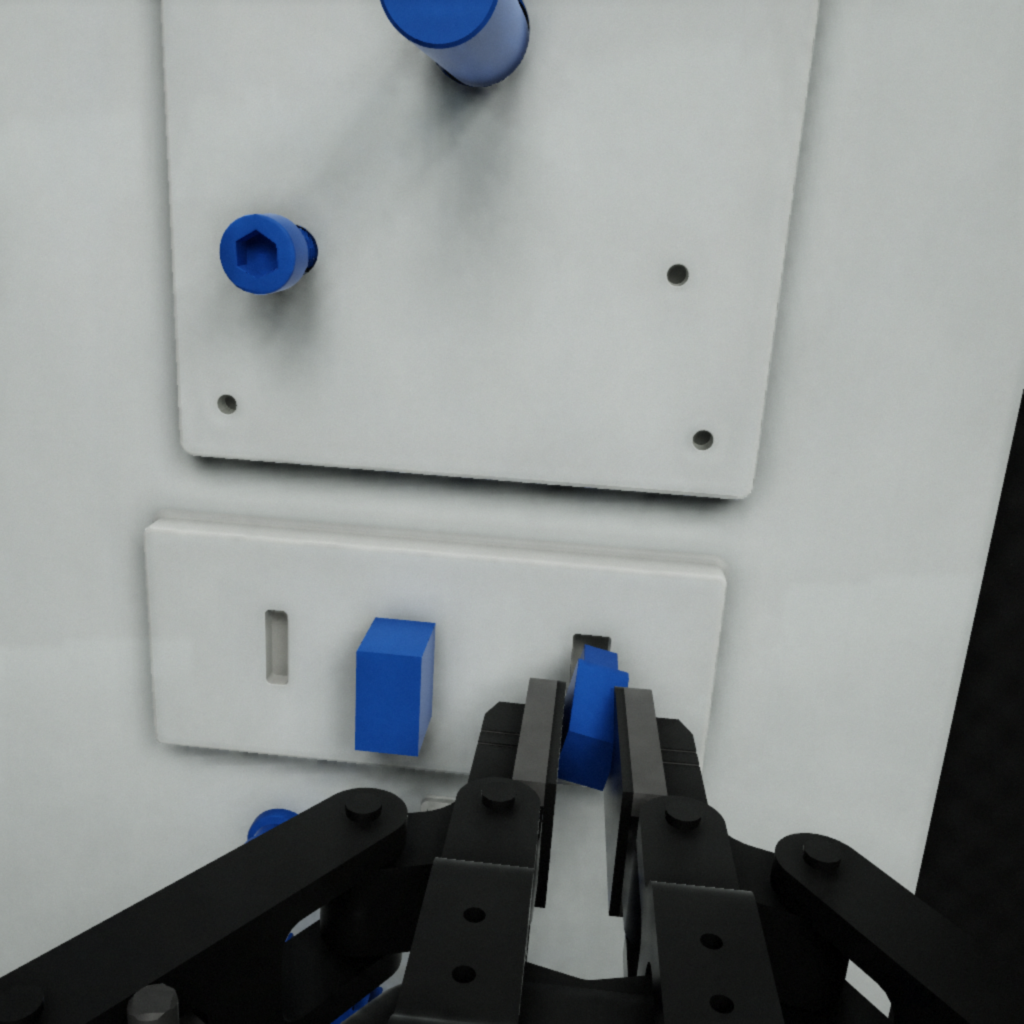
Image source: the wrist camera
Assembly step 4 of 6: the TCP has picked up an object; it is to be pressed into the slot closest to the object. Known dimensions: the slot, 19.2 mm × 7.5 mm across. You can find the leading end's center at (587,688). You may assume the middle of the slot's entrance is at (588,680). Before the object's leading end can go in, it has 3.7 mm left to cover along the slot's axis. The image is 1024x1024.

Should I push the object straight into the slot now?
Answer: Not yet. Turn the object 14° anticlockwise, as seen from its tail end. Then guide it straight in.
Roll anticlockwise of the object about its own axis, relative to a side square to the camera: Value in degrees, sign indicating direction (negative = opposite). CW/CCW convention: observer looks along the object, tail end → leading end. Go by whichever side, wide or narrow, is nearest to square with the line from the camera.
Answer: -16
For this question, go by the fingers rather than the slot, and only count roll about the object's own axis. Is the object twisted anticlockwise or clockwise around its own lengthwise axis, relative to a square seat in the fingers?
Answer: clockwise
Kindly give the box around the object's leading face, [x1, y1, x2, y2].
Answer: [557, 644, 617, 732]
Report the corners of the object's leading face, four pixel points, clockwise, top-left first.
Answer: (584,644), (617,653), (589,732), (557,722)
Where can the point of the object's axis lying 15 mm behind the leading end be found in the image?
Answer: (586,728)
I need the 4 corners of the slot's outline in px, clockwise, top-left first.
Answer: (572,635), (610,637), (604,723), (567,721)
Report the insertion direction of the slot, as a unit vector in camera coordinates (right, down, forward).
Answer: [0.09, -0.30, 0.95]
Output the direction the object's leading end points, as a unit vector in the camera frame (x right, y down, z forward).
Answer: [0.08, -0.32, 0.94]
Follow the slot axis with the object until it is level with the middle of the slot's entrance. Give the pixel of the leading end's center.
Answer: (587,680)
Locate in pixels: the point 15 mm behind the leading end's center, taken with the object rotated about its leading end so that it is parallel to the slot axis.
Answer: (585,726)
